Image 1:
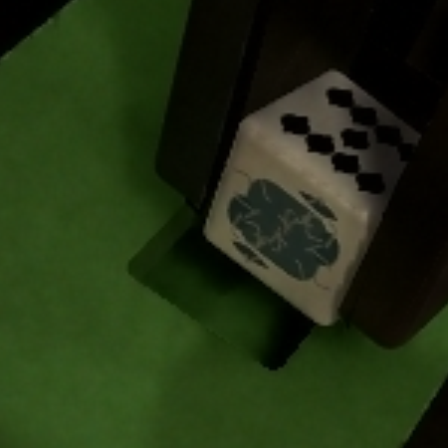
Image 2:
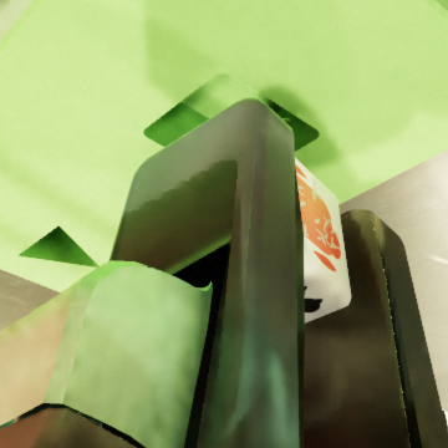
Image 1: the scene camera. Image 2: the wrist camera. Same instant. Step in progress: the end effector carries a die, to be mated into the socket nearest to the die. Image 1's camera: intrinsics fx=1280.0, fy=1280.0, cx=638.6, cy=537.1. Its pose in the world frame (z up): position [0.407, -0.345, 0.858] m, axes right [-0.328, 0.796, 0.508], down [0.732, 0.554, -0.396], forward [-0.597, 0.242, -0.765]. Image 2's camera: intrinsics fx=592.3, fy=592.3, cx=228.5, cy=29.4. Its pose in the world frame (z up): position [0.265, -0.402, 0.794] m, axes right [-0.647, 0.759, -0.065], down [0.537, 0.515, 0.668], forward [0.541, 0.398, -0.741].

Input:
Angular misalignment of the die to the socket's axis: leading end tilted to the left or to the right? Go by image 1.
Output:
Right

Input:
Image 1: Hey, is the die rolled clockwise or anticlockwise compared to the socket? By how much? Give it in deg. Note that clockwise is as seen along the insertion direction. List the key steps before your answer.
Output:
Across its leading end, its midline runs from x=244, y=205 to x=367, y=300
Matched to the socket, that would run from x=237, y=211 to x=372, y=294
So it's rolled about 9° clockwise
Final answer: Clockwise, 9 degrees

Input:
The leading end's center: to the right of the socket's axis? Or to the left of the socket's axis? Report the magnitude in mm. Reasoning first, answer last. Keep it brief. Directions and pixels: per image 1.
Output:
Leading end at x=305, y=253, socket at x=246, y=270
Gap along the axis ≈ 7.0 mm
Pushed straight in, it lands at x=286, y=289
Its miss has a component of 44.6 px to the right
Scale that way ≈ 9.73 px/mm
Offset = 44.6 / 9.73 = 4.6 mm
Final answer: Right, 4.6 mm

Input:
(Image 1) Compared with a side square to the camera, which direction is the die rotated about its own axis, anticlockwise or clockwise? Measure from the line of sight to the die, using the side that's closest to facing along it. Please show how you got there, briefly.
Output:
Across its leading end, its midline runs from x=244, y=205 to x=367, y=300
Square to the camera, that would run from x=231, y=219 to x=377, y=285
So it's rolled about 20° clockwise
Final answer: Clockwise

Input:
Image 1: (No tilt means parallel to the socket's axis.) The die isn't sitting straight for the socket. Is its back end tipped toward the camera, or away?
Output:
Away

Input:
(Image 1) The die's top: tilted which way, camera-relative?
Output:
Away from the camera.
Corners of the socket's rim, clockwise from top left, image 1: x=215, y=169, x=357, y=270, x=277, y=375, x=121, y=269
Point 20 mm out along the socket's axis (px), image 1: x=302, y=154
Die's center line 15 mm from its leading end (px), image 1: x=350, y=146
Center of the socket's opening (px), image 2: x=230, y=133
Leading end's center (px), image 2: x=257, y=187
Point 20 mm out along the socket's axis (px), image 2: x=219, y=271
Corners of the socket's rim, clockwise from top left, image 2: x=139, y=133, x=221, y=68, x=324, y=134, x=237, y=186
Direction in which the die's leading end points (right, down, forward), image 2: [0.05, -0.54, 0.84]
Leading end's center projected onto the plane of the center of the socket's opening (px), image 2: x=258, y=144

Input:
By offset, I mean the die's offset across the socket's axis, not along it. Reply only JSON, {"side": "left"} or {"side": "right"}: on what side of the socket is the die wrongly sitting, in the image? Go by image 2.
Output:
{"side": "right"}

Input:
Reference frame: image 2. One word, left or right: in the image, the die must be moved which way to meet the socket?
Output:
left
